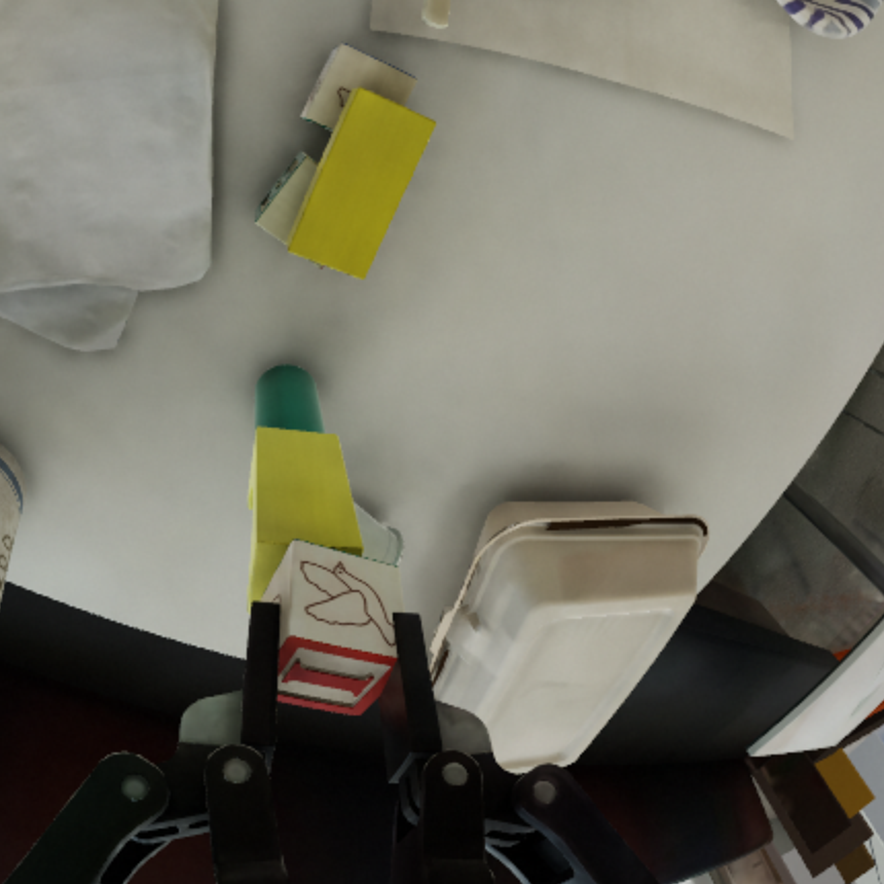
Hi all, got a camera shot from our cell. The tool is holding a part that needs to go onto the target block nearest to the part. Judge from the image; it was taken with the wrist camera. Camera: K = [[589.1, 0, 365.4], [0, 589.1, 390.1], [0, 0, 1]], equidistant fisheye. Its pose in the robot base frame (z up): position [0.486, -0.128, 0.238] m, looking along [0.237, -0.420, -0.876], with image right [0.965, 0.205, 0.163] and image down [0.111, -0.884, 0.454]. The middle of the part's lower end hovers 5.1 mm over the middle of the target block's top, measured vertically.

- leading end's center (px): (326, 586)
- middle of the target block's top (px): (303, 584)
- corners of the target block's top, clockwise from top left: (256, 541), (365, 548), (345, 619), (246, 615)
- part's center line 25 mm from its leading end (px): (327, 664)
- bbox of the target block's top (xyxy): [246, 541, 365, 619]
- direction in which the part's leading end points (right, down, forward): [-0.05, -0.52, 0.85]
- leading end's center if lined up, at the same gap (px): (305, 597)
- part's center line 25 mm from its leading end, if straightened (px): (338, 659)
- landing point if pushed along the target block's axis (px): (324, 573)

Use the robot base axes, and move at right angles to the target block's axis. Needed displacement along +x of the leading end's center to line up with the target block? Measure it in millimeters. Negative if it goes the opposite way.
-5.3

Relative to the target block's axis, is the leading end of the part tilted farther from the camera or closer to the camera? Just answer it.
closer

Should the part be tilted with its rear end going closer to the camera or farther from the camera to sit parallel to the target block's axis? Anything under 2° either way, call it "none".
closer

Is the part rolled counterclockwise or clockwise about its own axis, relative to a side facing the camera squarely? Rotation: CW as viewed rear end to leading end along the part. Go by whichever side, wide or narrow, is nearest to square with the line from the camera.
clockwise

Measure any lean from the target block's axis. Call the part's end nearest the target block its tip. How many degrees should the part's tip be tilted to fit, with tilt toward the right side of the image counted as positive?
-6°

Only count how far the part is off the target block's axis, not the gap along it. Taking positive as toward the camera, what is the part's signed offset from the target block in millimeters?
+3.0 mm

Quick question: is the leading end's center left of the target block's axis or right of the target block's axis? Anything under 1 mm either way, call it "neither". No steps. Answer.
right

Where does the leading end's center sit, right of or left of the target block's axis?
right

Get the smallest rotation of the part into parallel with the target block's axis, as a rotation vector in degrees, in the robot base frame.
[-5, 5, 0]

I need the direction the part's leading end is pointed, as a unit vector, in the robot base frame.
[0.09, 0.09, -0.99]

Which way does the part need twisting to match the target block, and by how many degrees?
Counterclockwise, 12°

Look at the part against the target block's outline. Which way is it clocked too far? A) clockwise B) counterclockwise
A

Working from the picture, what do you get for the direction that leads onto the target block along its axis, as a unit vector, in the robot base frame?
[0.00, 0.00, -1.00]
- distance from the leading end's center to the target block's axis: 6.9 mm
